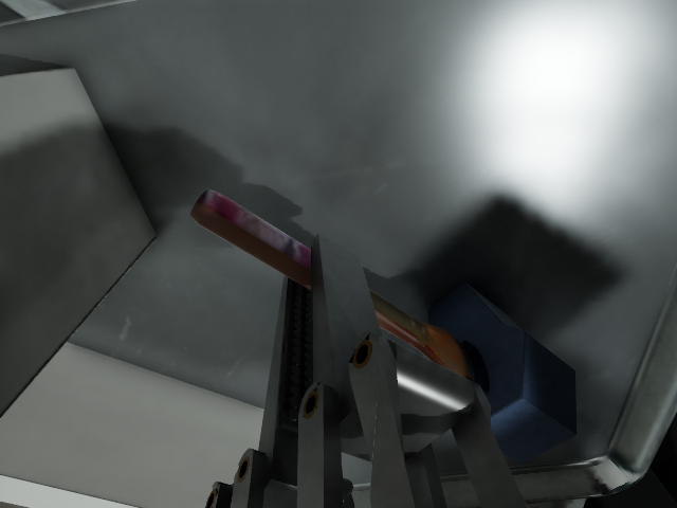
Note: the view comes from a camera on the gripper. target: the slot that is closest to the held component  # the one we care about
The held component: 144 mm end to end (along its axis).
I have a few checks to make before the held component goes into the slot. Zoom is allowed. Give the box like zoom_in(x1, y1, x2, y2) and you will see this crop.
zoom_in(370, 280, 520, 430)
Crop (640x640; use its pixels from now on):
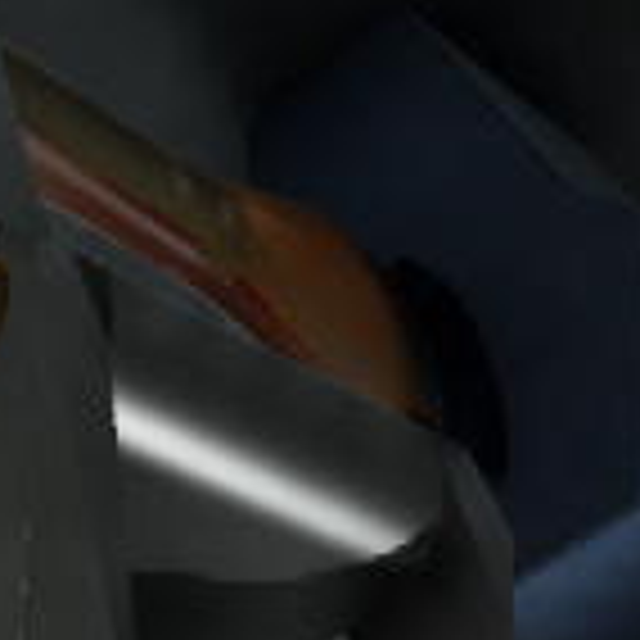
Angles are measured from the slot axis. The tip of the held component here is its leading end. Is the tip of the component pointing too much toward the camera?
Yes
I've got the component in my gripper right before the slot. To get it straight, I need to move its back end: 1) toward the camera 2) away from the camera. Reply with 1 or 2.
1
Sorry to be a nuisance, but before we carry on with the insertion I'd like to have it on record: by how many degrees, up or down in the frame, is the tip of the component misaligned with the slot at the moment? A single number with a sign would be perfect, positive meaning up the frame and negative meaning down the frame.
+2.2°
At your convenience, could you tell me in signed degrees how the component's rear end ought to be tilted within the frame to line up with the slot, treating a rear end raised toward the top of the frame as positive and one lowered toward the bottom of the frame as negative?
+2.2°
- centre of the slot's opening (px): (438, 372)
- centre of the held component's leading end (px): (419, 364)
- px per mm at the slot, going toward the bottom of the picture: 8.7
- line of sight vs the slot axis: 44.8 degrees
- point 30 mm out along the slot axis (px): (260, 252)
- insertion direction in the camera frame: [0.77, 0.54, 0.35]
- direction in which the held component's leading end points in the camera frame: [0.81, 0.51, 0.28]
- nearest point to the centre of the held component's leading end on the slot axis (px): (421, 361)
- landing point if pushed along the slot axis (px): (437, 375)
